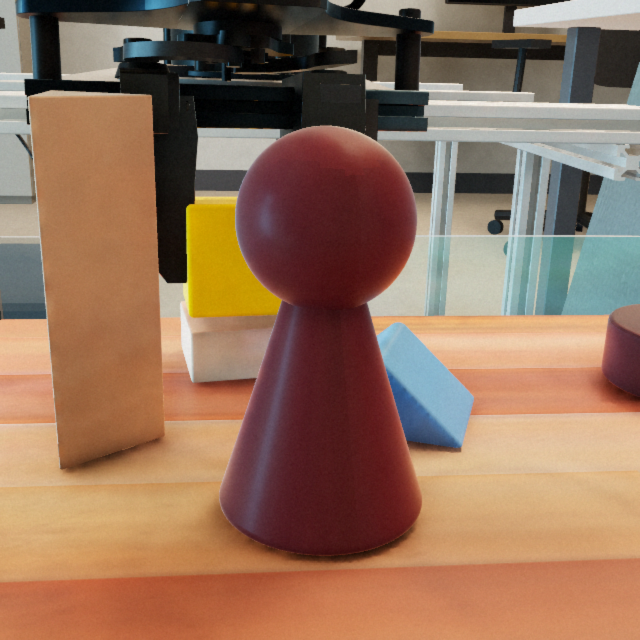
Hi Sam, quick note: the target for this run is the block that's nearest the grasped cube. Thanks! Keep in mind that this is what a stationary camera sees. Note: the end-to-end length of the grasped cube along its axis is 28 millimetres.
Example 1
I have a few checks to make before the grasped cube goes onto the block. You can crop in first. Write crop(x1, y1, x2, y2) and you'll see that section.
crop(160, 190, 370, 400)
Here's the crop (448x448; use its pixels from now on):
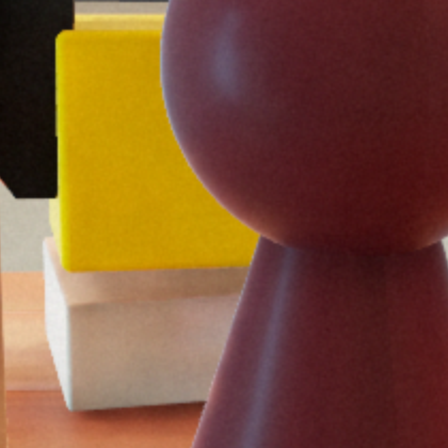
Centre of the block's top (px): (163, 262)
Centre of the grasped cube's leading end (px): (168, 246)
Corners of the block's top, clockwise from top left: (41, 236), (248, 226), (295, 290), (63, 304)
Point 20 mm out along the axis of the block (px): (161, 111)
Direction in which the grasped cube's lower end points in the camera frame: [-0.01, 0.98, 0.22]
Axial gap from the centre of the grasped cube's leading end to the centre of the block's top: 4 mm
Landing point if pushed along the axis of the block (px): (168, 273)
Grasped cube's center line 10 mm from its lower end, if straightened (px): (167, 170)
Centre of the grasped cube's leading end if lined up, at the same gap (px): (162, 235)
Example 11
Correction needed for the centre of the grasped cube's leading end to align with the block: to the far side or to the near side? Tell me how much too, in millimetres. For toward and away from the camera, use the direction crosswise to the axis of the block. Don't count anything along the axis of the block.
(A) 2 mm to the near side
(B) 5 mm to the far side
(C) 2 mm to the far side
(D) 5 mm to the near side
B
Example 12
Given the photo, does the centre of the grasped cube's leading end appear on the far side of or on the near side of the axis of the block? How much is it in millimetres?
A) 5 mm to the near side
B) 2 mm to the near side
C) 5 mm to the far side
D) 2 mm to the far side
A
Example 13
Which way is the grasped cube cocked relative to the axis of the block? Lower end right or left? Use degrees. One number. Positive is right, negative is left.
0
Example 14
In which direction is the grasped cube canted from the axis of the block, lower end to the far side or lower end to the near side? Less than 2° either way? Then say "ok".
Near side
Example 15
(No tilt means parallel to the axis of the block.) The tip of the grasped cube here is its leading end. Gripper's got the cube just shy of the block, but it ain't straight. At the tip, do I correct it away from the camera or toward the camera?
Away
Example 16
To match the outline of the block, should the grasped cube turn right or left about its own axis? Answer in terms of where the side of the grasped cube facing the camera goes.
Right
